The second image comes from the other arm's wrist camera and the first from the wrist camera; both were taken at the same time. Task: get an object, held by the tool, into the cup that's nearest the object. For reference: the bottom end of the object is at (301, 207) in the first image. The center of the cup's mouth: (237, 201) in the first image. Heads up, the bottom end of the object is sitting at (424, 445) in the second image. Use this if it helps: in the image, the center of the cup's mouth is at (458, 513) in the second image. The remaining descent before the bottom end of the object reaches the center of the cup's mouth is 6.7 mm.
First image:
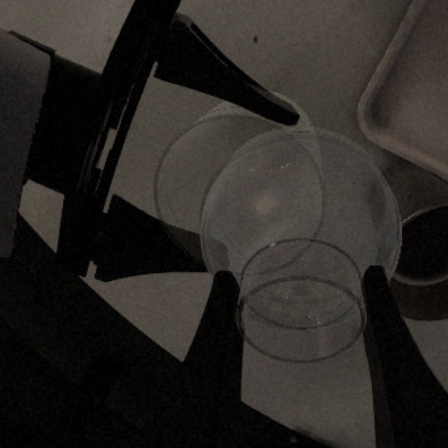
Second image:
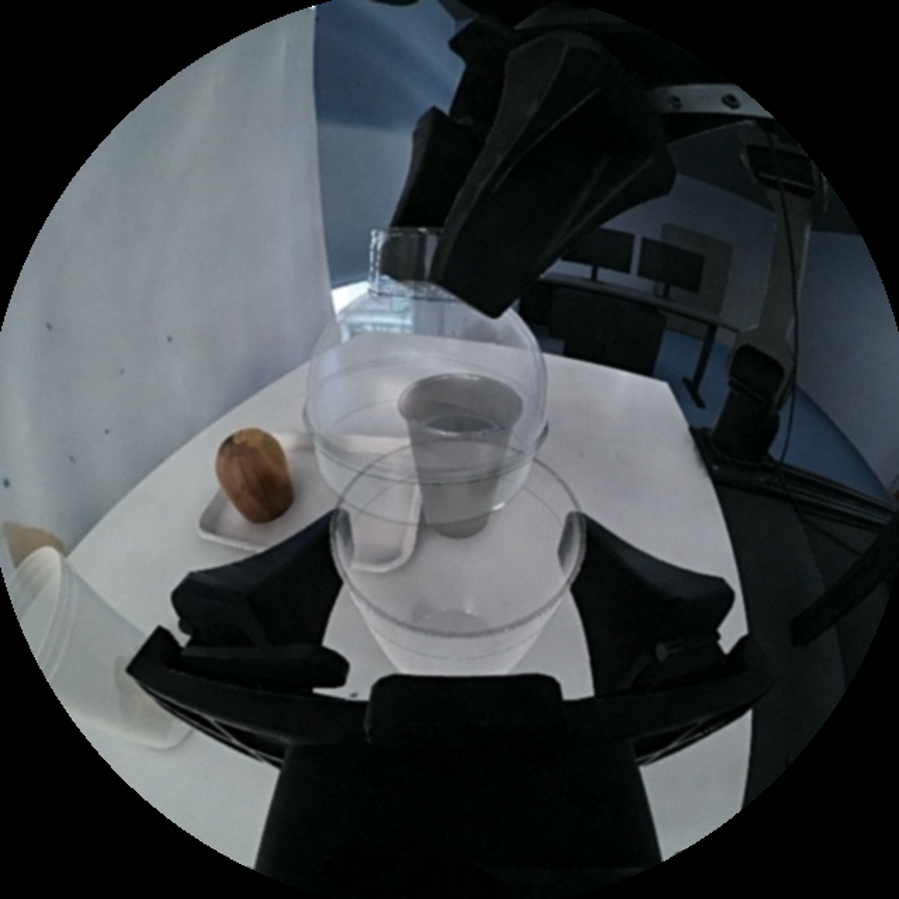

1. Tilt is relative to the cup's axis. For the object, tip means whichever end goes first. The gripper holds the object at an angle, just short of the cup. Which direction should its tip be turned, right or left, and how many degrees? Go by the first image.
Right, 2 degrees
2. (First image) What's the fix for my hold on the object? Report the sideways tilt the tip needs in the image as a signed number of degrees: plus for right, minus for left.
2°
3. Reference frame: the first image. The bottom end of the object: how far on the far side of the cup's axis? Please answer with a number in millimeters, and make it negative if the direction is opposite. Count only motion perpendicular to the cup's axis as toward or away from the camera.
-7.3
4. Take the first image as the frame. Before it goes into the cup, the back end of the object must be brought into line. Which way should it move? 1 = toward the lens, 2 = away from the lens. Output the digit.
1
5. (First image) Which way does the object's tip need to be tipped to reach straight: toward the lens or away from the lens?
Away from the lens, by 6°.
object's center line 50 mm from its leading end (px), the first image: (301, 273)
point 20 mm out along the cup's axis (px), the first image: (230, 218)
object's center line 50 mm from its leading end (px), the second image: (433, 314)
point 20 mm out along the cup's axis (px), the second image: (460, 467)
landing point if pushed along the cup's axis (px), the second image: (424, 459)
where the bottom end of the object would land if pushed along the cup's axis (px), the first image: (301, 202)
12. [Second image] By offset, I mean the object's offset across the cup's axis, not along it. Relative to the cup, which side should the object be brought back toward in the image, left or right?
Right
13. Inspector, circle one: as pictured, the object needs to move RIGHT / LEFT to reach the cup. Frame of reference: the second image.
Right
